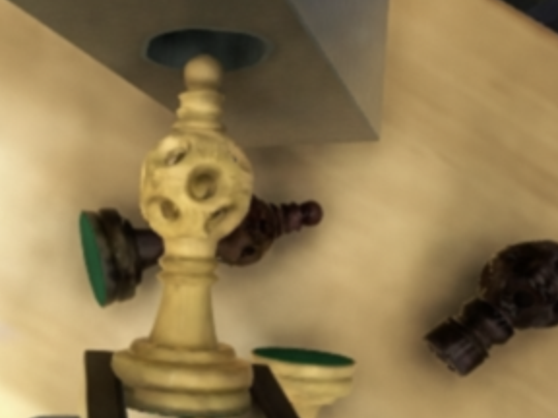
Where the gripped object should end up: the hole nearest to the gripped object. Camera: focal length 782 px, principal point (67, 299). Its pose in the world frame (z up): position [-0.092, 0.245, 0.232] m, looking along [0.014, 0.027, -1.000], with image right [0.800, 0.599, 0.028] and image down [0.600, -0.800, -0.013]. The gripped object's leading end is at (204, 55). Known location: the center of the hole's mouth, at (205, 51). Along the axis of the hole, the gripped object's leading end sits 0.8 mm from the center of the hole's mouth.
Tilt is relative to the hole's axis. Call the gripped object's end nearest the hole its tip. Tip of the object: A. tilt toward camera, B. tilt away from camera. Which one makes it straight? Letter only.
B
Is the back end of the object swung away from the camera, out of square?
Yes
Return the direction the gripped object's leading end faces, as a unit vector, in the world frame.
[-0.55, 0.83, 0.09]
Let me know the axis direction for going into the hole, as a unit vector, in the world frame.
[-0.54, 0.84, 0.00]
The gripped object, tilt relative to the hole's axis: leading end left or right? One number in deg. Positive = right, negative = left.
0
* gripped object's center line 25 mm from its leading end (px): (196, 185)
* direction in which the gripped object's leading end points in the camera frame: [0.06, -1.00, -0.07]
